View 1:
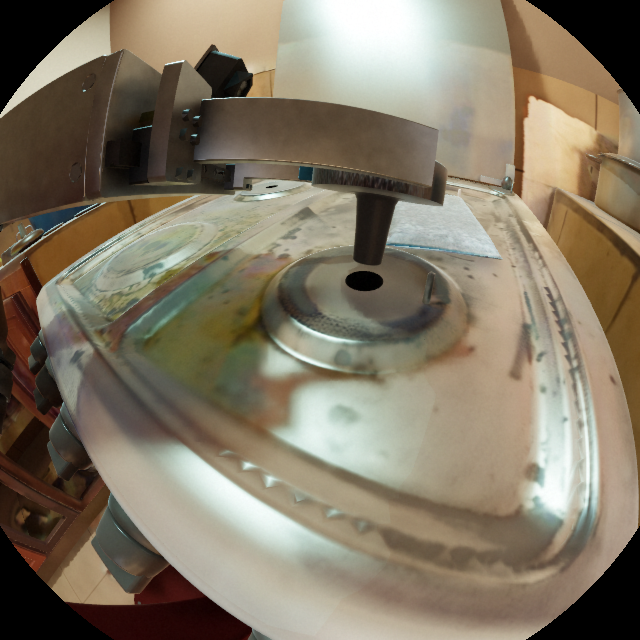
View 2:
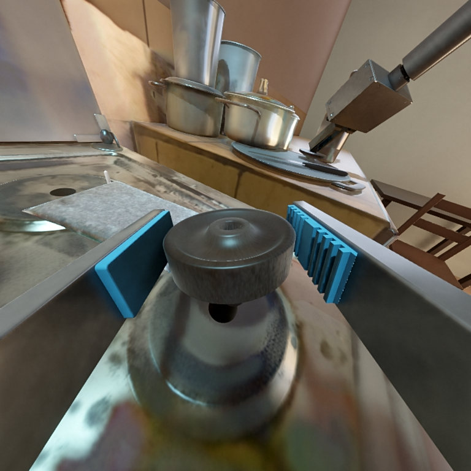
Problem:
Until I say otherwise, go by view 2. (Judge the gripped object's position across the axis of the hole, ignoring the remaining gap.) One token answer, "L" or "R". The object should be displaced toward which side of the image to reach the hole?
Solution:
L

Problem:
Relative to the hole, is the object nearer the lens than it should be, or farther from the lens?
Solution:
Farther

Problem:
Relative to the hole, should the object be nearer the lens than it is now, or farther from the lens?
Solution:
Nearer

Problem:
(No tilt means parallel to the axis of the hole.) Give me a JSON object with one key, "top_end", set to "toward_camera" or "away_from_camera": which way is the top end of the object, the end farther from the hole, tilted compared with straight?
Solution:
{"top_end": "away_from_camera"}

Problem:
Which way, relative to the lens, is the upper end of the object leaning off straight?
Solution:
Away from the lens

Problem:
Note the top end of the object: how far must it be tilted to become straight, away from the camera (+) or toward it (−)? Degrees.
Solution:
-6°

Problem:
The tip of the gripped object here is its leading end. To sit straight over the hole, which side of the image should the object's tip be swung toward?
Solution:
Left

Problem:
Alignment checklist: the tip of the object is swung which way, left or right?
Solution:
right
